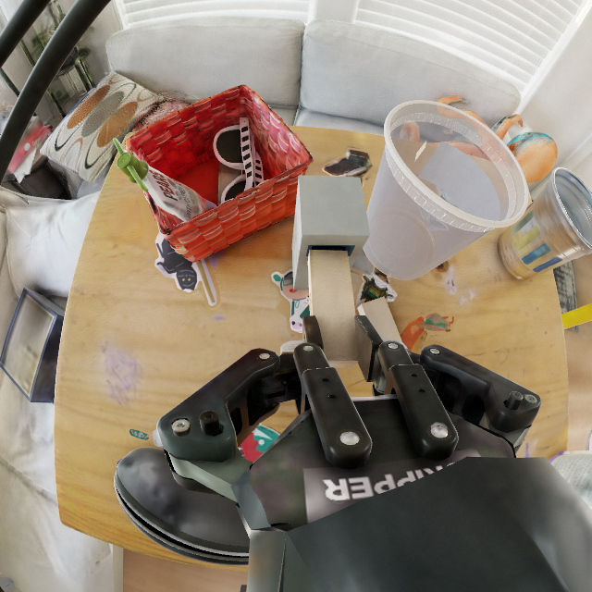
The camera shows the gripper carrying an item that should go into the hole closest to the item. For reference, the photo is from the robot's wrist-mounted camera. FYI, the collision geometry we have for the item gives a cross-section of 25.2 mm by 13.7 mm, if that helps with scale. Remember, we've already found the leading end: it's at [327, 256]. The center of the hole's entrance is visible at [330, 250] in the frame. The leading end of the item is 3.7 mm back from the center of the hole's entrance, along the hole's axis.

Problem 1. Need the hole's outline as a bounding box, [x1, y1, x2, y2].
[309, 246, 351, 255]

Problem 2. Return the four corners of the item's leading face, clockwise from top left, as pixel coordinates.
[309, 249], [347, 250], [343, 262], [307, 261]

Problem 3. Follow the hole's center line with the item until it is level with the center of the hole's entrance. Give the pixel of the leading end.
[326, 251]

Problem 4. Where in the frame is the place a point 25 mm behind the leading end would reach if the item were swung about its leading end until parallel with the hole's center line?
[329, 291]

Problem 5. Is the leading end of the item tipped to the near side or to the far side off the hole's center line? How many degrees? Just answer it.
Far side, 13°

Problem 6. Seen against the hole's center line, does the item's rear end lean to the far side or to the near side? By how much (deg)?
Near side, 13°

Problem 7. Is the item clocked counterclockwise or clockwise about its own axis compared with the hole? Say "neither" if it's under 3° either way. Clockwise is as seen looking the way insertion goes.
neither

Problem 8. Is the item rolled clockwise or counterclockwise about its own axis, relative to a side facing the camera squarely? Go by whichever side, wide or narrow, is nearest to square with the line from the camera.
Clockwise

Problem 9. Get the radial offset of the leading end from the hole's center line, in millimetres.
2 mm
